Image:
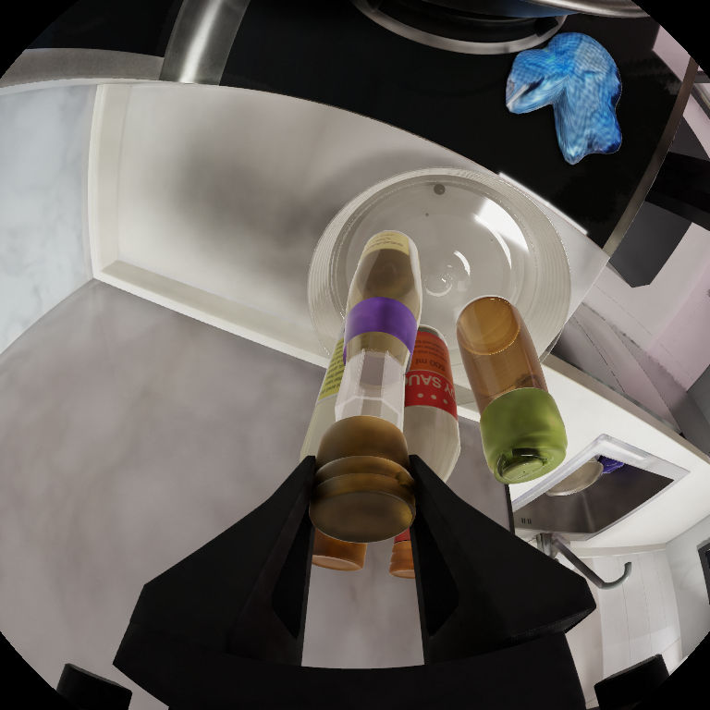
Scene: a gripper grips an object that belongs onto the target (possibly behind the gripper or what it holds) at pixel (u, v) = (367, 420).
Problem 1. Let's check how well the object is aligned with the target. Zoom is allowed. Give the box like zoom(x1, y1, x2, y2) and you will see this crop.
zoom(240, 340, 450, 550)
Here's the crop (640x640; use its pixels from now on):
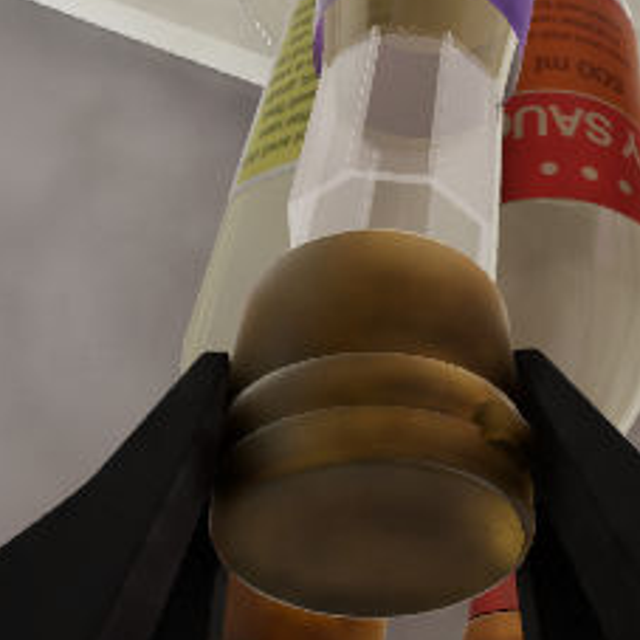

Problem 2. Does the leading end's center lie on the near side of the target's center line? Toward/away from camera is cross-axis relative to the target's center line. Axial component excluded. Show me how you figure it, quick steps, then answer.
Leading end at (373, 329), target at (388, 243)
Gap along the axis ≈ 11.9 mm
Pushed straight on, it lands at (384, 258)
Its miss has a component of 15.3 px to the far side
Scale that way ≈ 4.74 px/mm
Offset = 15.3 / 4.74 = 3.2 mm
Answer: no

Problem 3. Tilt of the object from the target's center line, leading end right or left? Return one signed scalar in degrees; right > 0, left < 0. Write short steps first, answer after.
Leading end at (373, 329)
30 mm back along its center line: (371, 525)
If it were straight, that would be at (337, 546)
The difference has a component of 29.5 px right
At about 9.46 px/mm, that's 29.5 / 9.46 = 3.1 mm
Its back end leans asin(3.1 / 30) = 6° that way, so its leading end points left
Answer: -6

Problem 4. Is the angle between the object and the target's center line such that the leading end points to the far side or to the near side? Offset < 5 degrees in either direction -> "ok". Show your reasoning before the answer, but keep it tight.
If it were straight, the object would be seen about 55° from end-on
It's seen about 44° from end-on
Its back end leans 55 - 44 = 11° to the near side, so its leading end points to the far side
Answer: far side

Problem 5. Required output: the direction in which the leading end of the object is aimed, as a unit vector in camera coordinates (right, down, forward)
[0.02, -0.46, 0.89]
